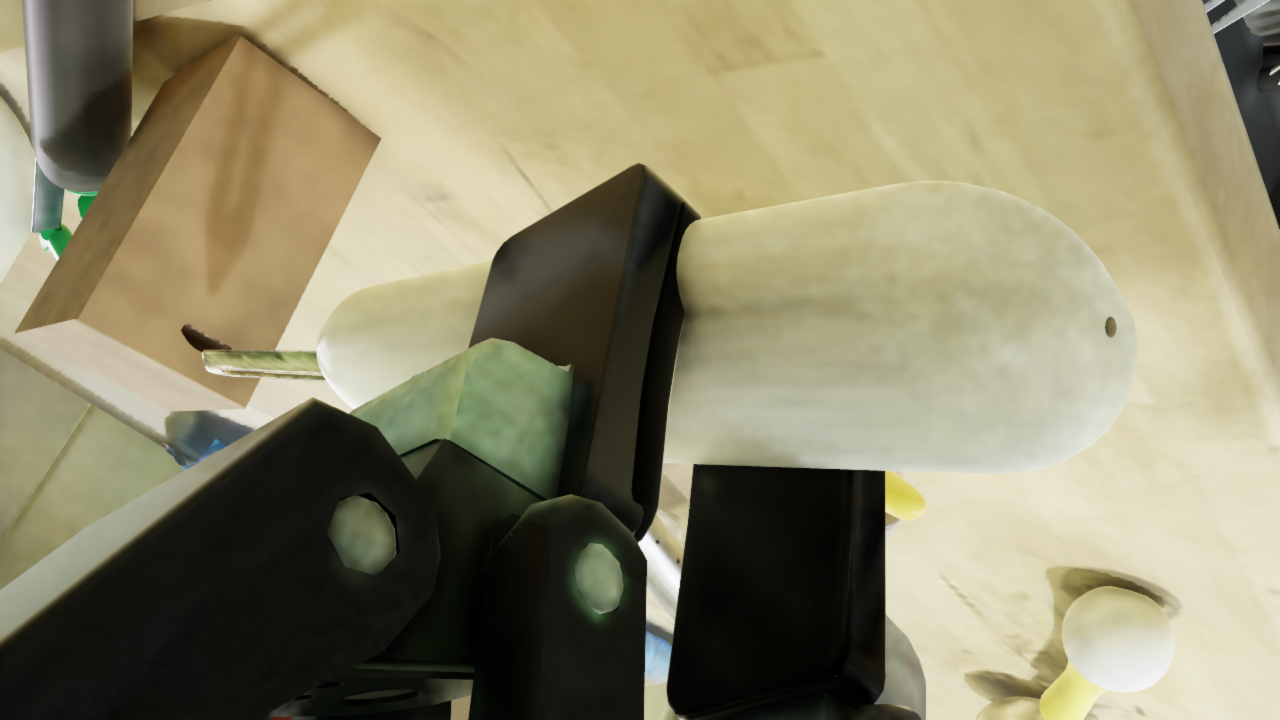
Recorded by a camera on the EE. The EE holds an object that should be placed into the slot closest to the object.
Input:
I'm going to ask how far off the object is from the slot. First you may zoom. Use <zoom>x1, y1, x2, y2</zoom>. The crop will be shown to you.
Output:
<zoom>120, 270, 310, 460</zoom>
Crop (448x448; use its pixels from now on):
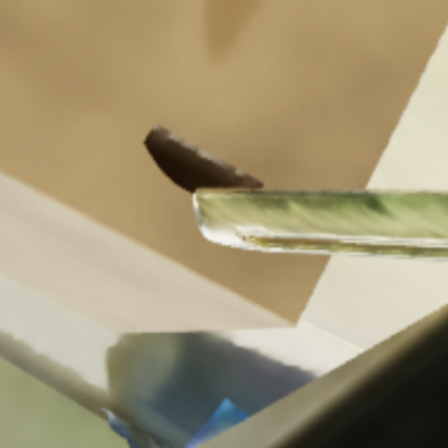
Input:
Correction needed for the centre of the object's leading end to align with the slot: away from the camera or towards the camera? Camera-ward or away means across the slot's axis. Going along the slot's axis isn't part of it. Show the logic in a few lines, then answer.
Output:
Leading end at (211, 235), slot at (200, 172)
Gap along the axis ≈ 8.4 mm
Pushed straight in, it lands at (173, 239)
Its miss has a component of 35.7 px towards the camera
Scale that way ≈ 11.76 px/mm
Offset = 35.7 / 11.76 = 3.0 mm
Answer: away
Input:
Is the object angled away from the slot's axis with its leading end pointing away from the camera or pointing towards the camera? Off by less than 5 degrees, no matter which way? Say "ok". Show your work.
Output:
Leading end at (211, 235)
30 mm back along its center line: (363, 225)
If it were straight, that would be at (365, 220)
The difference has a component of 2.7 px towards the camera
At about 12.92 px/mm, that's 2.7 / 12.92 = 0.2 mm
Its tail end leans asin(0.2 / 30) = 0° that way
Answer: ok
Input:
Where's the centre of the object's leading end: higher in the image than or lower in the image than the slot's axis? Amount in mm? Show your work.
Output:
Leading end at (211, 235), slot at (200, 172)
Gap along the axis ≈ 8.4 mm
Pushed straight in, it lands at (173, 239)
Its miss has a component of 63.1 px down in the image
Scale that way ≈ 11.79 px/mm
Offset = 63.1 / 11.79 = 5.4 mm
Answer: lower, 5.4 mm
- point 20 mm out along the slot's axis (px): (294, 158)
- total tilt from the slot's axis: 1 degree
